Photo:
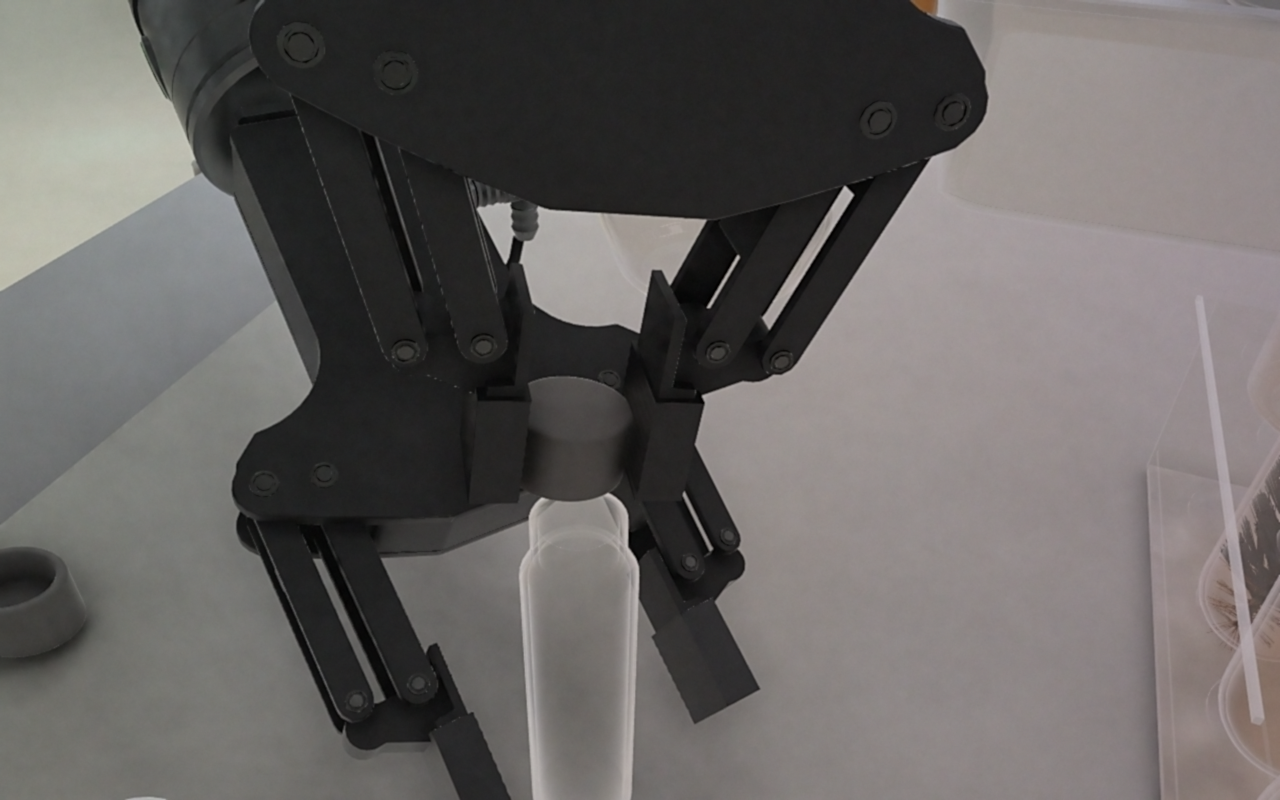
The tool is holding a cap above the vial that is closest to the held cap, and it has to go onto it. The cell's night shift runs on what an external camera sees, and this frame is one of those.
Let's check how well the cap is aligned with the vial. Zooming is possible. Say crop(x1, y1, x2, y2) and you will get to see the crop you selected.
crop(510, 370, 720, 580)
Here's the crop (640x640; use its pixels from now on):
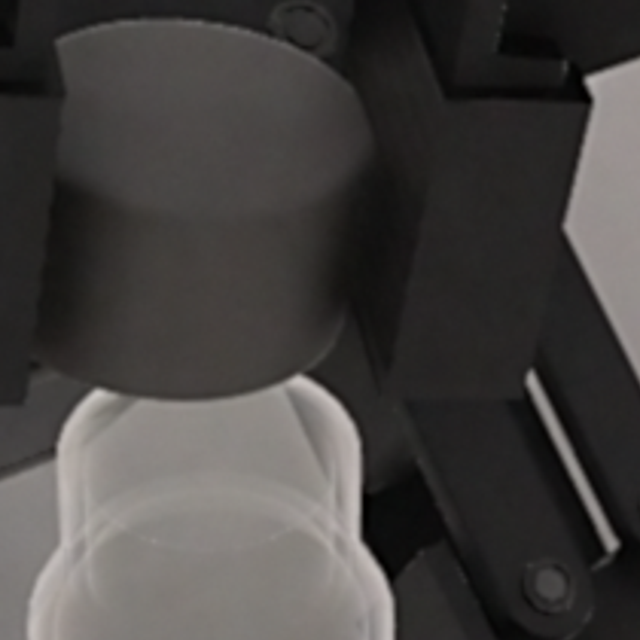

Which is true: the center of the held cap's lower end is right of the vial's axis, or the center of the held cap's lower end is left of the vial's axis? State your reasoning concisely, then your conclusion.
Leading end at (164, 296), vial at (210, 432)
Gap along the axis ≈ 3.0 mm
Pushed straight on, it lands at (164, 337)
Its miss has a component of 44.4 px left
Scale that way ≈ 18.31 px/mm
Offset = 44.4 / 18.31 = 2.4 mm
=> Left

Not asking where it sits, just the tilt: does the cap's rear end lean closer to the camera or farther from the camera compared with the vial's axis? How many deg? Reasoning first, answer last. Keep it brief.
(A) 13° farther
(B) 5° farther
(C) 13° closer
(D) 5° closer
If it were straight, the cap would be seen about 50° from end-on
It's seen about 55° from end-on
Its rear end leans 55 - 50 = 5° farther from the camera, so its leading end points closer to the camera
=> B

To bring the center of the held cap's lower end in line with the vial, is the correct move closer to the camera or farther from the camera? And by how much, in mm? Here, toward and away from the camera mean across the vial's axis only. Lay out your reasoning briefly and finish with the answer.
Leading end at (164, 296), vial at (210, 432)
Gap along the axis ≈ 3.0 mm
Pushed straight on, it lands at (164, 337)
Its miss has a component of 96.3 px farther from the camera
Scale that way ≈ 12.13 px/mm
Offset = 96.3 / 12.13 = 7.9 mm
=> Closer, 7.9 mm

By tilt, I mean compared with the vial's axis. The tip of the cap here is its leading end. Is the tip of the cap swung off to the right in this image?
No.

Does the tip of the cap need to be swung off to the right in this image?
Yes.

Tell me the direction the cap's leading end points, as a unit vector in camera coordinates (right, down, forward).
[-0.15, 0.85, 0.51]

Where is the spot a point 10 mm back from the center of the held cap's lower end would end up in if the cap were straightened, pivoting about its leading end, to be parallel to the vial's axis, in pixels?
(161, 151)
